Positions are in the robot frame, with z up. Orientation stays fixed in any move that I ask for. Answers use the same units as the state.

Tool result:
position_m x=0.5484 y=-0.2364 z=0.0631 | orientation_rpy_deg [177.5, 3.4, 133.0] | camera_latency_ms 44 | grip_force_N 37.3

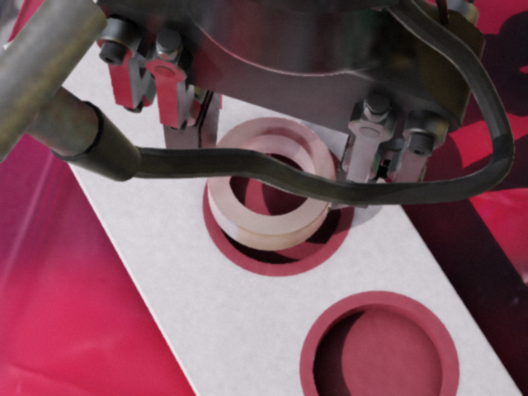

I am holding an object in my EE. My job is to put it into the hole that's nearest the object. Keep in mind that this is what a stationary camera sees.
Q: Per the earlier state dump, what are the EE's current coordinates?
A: x=0.5484 y=-0.2364 z=0.0631
